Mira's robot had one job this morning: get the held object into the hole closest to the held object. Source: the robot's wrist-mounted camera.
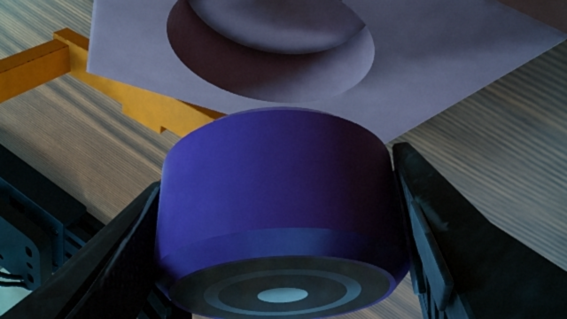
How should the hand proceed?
Tilt the held object's tail end 8° left and 10° to the far side, pivoting on its leading end. Shift the held object 5.1 mm left and 1.7 mm to the far side. Then guide it straight in.

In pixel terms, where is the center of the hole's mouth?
[269, 51]

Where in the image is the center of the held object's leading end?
[277, 165]

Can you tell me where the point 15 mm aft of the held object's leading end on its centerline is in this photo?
[280, 233]

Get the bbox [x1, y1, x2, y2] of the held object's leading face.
[171, 101, 381, 210]

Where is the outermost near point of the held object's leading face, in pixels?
[285, 101]

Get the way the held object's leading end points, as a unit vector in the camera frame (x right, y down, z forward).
[-0.04, -0.85, 0.52]

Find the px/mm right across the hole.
4.3

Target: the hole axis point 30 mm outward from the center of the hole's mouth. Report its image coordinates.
[251, 170]

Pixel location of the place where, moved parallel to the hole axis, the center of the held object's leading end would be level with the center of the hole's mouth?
[292, 50]

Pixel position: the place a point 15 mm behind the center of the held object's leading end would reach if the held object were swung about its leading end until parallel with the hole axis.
[267, 236]
